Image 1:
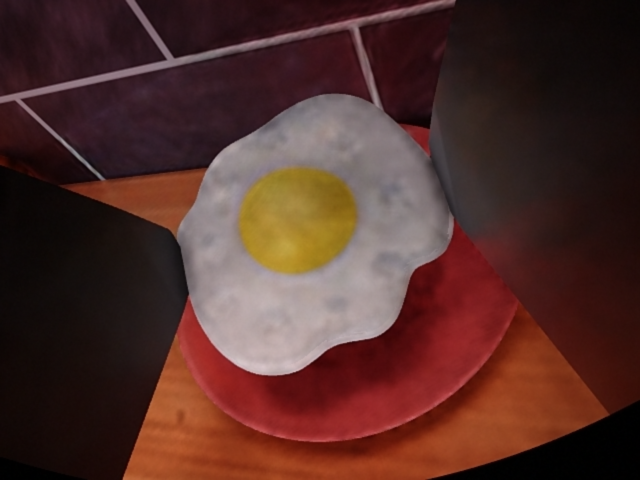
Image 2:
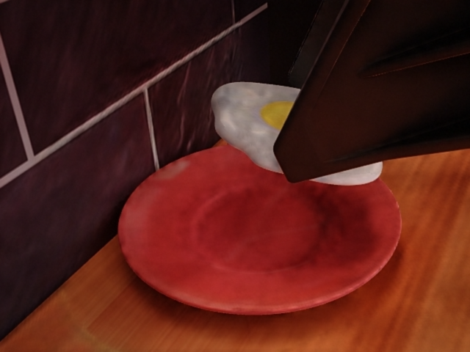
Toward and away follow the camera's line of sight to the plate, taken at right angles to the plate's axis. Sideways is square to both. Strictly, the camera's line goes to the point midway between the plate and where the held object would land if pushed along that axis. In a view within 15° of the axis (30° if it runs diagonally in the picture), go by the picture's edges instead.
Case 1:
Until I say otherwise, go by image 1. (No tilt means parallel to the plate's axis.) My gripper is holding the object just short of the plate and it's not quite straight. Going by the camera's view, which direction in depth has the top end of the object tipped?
Toward the camera

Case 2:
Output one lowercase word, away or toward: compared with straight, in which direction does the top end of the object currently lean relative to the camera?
toward

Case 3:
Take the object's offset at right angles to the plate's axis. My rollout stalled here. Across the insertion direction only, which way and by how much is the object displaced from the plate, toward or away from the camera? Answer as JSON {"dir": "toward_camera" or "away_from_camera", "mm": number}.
{"dir": "toward_camera", "mm": 11}
